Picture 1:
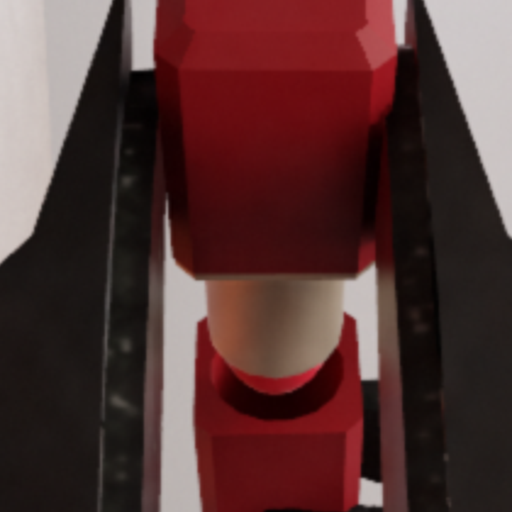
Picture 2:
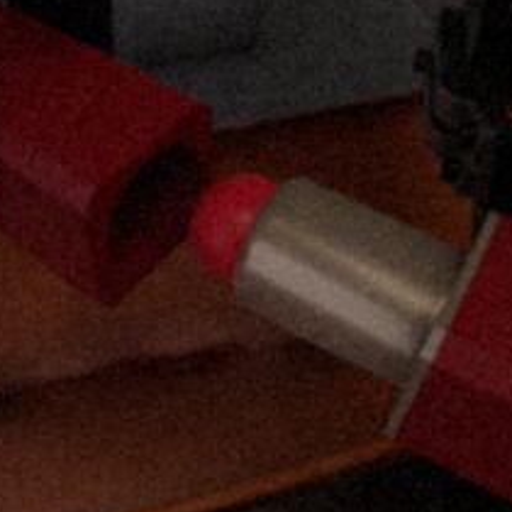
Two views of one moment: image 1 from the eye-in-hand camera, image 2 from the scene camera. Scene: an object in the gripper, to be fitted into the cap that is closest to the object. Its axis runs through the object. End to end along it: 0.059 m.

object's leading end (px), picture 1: (275, 371)
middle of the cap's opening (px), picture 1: (277, 368)
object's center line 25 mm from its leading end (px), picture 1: (275, 234)
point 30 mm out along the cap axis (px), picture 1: (273, 188)
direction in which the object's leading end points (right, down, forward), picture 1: [-0.05, 0.62, 0.79]
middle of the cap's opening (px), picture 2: (155, 208)
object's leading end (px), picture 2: (201, 207)
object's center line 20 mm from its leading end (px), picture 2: (358, 284)
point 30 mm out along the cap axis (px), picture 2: (384, 350)
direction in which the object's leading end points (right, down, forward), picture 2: [-0.84, -0.41, 0.35]
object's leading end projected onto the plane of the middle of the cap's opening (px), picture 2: (176, 192)
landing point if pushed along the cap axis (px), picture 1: (275, 390)
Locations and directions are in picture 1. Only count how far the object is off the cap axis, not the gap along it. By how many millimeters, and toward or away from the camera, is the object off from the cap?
3.6 mm toward the camera.
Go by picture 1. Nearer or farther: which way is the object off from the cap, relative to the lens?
Nearer
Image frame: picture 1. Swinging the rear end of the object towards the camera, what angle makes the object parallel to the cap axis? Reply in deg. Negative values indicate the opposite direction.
-5.0
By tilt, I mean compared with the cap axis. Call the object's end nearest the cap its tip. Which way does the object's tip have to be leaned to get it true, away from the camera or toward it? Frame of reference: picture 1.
Toward
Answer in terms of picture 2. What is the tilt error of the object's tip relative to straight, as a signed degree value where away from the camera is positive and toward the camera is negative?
-2.0°
